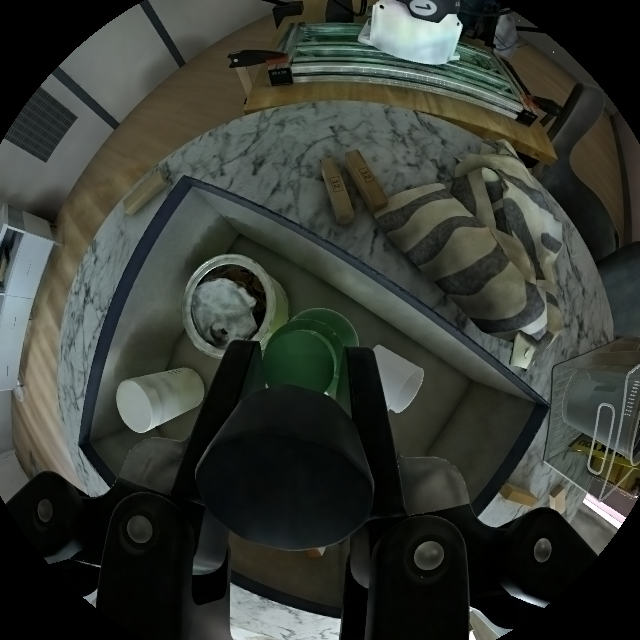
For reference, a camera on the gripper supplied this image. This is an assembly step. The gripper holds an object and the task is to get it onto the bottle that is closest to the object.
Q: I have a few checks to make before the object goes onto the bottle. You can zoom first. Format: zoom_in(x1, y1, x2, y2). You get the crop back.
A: zoom_in(130, 240, 430, 540)
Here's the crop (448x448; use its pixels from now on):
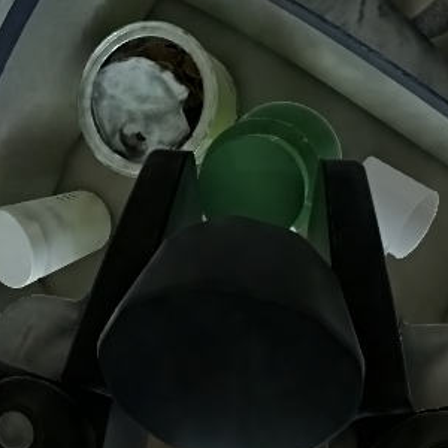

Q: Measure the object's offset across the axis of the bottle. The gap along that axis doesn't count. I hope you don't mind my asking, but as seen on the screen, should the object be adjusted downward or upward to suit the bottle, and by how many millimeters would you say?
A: Upward, 9 mm

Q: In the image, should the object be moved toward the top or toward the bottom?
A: Top

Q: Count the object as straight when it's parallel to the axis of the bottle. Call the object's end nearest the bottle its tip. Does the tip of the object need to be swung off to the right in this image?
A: Yes.

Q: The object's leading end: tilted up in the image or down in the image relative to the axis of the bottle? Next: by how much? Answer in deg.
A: 8° up

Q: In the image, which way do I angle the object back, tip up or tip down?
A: Tip down

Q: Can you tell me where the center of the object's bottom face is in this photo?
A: (241, 305)

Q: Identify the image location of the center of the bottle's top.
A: (249, 191)

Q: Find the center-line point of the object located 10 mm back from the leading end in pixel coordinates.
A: (230, 362)

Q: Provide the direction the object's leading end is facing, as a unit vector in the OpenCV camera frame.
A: [0.00, -0.10, 1.00]

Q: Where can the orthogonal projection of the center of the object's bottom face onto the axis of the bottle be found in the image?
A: (210, 226)

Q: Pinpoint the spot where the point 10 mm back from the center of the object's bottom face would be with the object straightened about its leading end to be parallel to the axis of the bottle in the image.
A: (221, 350)

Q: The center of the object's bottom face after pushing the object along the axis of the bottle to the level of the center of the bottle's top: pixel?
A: (267, 241)
